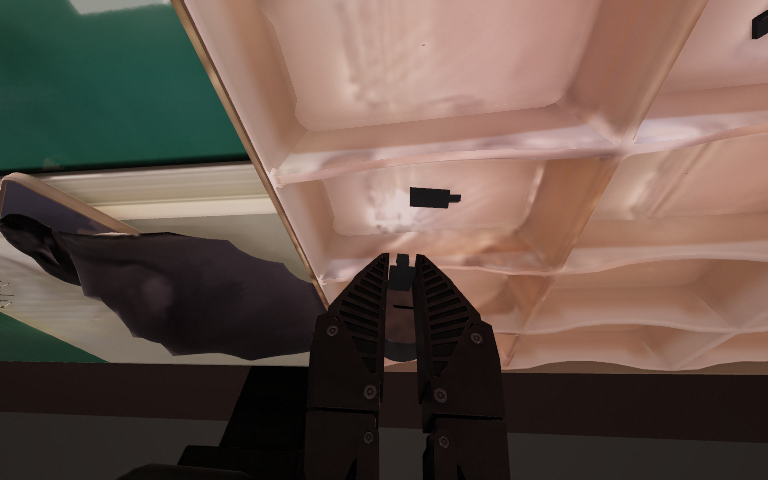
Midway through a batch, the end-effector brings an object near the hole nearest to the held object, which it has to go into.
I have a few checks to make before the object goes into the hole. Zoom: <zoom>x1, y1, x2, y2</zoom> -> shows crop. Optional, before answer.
<zoom>300, 210, 440, 350</zoom>
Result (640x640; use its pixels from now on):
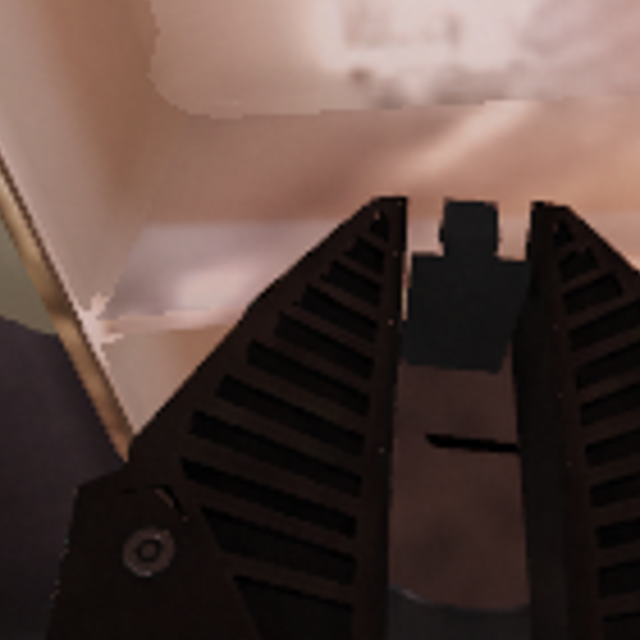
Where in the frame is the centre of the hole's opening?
[473, 445]
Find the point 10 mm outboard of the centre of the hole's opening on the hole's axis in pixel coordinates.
[479, 409]
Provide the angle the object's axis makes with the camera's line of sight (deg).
25.2°
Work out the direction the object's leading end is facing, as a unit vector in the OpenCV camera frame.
[-0.03, 0.59, 0.81]
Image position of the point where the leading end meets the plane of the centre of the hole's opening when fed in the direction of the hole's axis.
[437, 462]
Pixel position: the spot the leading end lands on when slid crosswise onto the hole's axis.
[488, 352]
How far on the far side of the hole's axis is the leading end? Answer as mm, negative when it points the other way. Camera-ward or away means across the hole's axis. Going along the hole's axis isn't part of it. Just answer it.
-4.1
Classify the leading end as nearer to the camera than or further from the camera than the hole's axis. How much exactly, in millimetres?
Nearer, 4.1 mm
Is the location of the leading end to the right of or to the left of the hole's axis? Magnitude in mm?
Left, 5.0 mm
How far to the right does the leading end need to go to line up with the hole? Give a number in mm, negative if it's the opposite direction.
5.0
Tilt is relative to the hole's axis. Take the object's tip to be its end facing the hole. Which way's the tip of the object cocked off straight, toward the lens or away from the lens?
Away
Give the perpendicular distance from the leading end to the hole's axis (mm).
6.5 mm
